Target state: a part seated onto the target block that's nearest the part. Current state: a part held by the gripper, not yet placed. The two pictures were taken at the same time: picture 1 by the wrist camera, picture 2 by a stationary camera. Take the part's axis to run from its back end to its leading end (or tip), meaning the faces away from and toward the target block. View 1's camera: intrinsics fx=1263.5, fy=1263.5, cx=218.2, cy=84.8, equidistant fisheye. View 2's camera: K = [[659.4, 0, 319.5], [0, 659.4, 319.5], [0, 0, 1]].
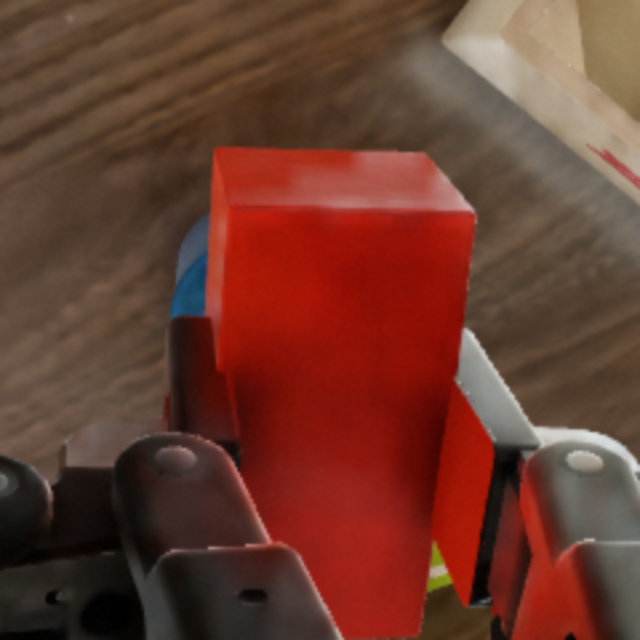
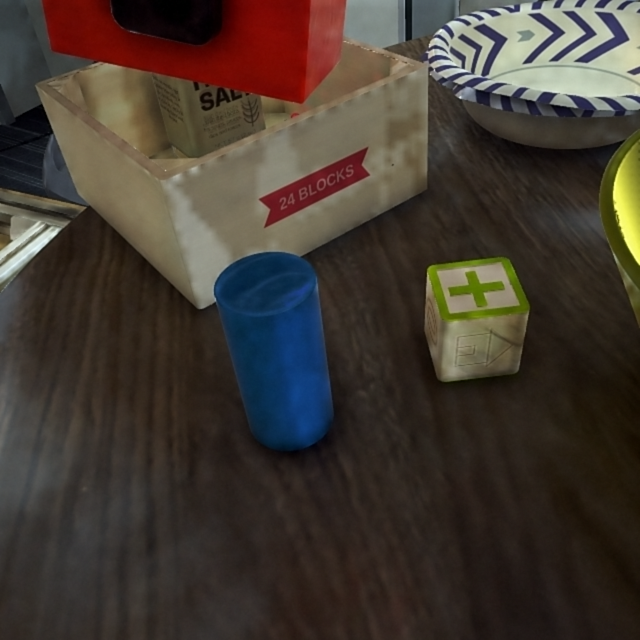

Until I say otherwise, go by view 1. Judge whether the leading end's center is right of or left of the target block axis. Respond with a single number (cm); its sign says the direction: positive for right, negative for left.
0.66
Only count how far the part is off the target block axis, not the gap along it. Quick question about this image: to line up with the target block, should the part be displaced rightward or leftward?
It should be displaced leftward.
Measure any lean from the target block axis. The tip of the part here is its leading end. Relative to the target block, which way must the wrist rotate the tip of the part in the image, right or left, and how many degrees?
Right, 4 degrees
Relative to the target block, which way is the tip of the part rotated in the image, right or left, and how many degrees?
Left, 4 degrees
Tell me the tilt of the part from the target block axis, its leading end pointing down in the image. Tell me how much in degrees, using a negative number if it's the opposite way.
-9
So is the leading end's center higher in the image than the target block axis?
Yes
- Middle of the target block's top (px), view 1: x=246, y=316
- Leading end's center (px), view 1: x=304, y=350
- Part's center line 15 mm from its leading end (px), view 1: x=320, y=394
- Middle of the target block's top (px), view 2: x=264, y=281
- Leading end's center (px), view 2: x=200, y=57
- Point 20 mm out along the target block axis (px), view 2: x=253, y=223
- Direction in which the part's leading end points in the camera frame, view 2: [-0.09, 0.75, 0.65]
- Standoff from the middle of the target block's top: 6.11 cm
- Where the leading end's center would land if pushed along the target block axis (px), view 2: x=244, y=265
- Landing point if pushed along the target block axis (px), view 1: x=281, y=274
